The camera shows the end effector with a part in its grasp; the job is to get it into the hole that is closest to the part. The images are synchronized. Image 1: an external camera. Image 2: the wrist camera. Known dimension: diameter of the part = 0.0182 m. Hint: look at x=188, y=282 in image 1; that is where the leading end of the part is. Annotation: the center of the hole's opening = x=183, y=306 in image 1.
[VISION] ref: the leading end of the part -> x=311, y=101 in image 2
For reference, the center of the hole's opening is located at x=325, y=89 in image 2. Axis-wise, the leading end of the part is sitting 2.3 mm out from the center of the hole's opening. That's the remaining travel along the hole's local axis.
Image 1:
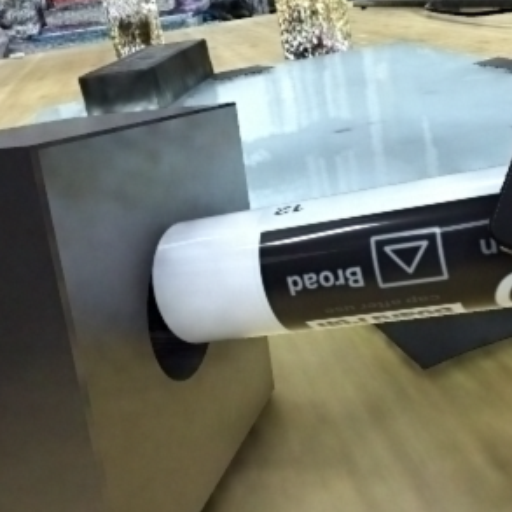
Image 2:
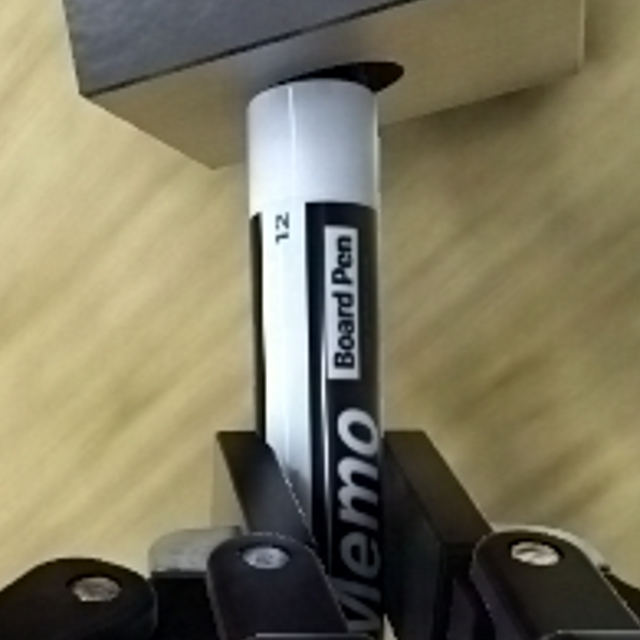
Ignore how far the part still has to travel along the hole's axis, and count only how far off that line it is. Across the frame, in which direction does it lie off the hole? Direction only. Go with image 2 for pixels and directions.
left
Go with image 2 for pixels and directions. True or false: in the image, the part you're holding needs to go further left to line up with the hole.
False
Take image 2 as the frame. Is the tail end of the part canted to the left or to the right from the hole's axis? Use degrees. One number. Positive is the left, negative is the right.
8
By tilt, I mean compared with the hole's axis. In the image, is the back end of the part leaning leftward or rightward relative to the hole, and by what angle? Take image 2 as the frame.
Leftward, 8°
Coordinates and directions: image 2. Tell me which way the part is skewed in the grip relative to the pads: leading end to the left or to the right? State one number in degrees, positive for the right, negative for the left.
0
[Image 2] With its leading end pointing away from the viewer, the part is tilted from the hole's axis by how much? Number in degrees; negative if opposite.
7
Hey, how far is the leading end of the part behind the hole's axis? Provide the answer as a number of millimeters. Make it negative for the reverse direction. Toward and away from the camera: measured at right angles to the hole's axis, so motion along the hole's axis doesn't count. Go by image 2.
-4
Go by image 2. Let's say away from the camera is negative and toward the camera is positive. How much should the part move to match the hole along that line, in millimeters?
-4 mm
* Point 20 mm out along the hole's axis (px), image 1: x=308, y=303
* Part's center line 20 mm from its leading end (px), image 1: x=308, y=264
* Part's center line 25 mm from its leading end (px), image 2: x=314, y=273
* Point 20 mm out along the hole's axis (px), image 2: x=349, y=224
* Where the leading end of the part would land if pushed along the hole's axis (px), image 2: x=308, y=86
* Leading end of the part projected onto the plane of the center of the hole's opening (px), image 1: x=174, y=282
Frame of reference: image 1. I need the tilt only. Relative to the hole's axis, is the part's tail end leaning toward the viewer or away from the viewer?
Toward
